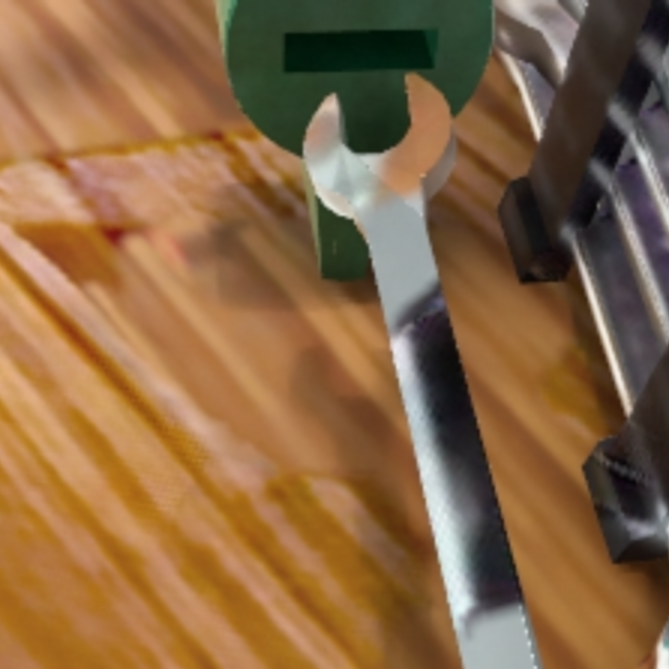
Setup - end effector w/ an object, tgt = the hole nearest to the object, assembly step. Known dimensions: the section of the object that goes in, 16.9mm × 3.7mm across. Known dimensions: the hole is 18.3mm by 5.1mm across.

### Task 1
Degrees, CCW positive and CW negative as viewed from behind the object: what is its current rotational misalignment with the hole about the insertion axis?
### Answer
18°

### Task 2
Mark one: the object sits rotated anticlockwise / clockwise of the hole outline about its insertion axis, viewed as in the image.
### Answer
anticlockwise

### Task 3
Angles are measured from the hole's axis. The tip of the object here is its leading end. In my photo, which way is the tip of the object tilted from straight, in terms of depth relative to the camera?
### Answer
Toward the camera

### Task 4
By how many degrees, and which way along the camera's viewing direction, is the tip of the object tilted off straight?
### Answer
6° toward the camera

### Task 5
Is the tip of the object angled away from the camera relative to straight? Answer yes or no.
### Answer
no
